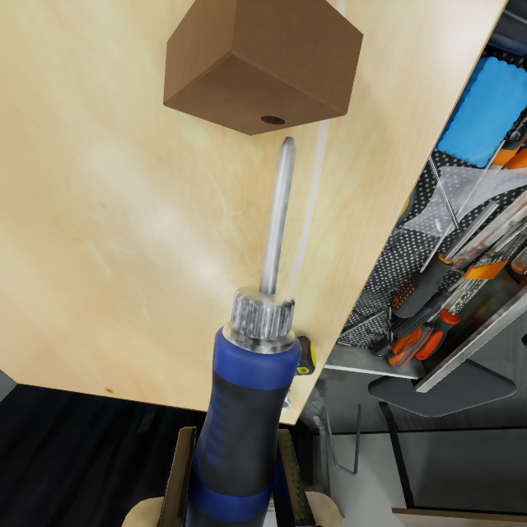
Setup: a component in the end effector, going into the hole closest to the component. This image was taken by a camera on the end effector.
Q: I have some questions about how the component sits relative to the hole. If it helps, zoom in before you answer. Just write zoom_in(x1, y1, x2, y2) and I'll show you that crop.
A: zoom_in(200, 100, 330, 230)
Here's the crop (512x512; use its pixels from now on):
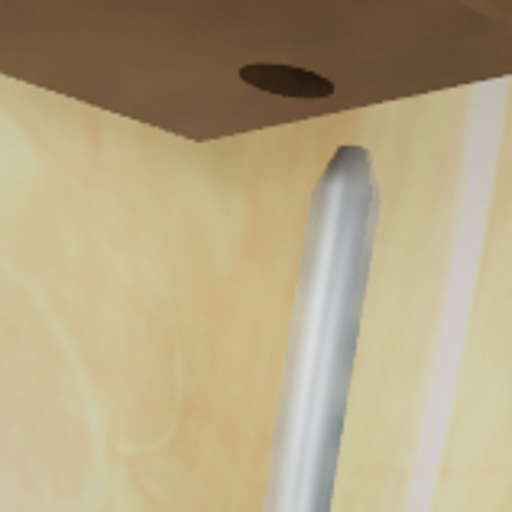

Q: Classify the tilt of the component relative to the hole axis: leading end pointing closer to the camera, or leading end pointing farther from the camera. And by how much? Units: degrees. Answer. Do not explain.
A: 5° farther

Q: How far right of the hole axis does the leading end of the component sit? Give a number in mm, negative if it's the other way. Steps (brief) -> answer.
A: Leading end at (354, 151), hole at (286, 81)
Gap along the axis ≈ 4.8 mm
Pushed straight in, it lands at (364, 94)
Its miss has a component of 78.3 px right
Scale that way ≈ 11.14 px/mm
Offset = 78.3 / 11.14 = 7.0 mm
So: 7.0

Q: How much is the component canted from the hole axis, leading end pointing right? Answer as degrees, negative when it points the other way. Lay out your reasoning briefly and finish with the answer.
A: Leading end at (354, 151)
30 mm back along its center line: (295, 480)
If it were straight, that would be at (298, 480)
The difference has a component of 3.8 px left
At about 10.39 px/mm, that's 3.8 / 10.39 = 0.4 mm
Its back end leans asin(0.4 / 30) = 1° that way, so its leading end points right
So: 1

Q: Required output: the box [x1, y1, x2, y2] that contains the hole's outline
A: [238, 63, 334, 98]

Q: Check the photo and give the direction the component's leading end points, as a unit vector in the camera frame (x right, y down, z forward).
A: [0.17, -0.98, -0.14]

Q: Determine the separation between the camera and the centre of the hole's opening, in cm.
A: 10.4 cm

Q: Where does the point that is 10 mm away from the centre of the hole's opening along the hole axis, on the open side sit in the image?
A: (268, 199)
